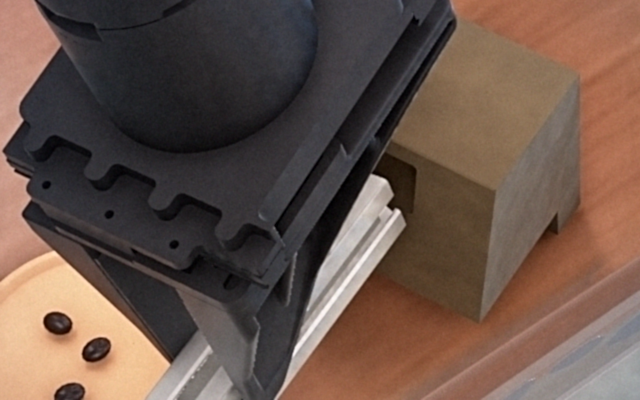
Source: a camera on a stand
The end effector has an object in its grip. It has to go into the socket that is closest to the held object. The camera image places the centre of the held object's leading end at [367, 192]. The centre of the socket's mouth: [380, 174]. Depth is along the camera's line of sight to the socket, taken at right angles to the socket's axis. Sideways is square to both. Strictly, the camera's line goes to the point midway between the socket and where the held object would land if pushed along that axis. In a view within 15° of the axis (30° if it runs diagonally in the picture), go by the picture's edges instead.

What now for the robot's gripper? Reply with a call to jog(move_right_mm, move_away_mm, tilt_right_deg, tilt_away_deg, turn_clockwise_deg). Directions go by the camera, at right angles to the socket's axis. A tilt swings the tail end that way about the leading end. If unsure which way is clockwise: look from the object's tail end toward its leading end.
jog(0.1, 0.1, 0, -8, 17)
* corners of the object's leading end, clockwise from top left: [326, 158], [387, 179], [407, 226], [347, 204]
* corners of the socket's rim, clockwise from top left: [348, 133], [417, 167], [413, 215], [345, 181]
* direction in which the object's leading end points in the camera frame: [0.56, -0.73, 0.40]
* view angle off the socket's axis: 57°
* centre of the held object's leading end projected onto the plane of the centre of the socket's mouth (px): [380, 174]
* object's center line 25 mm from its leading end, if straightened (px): [320, 253]
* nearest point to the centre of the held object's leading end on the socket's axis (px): [367, 192]
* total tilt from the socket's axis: 8°
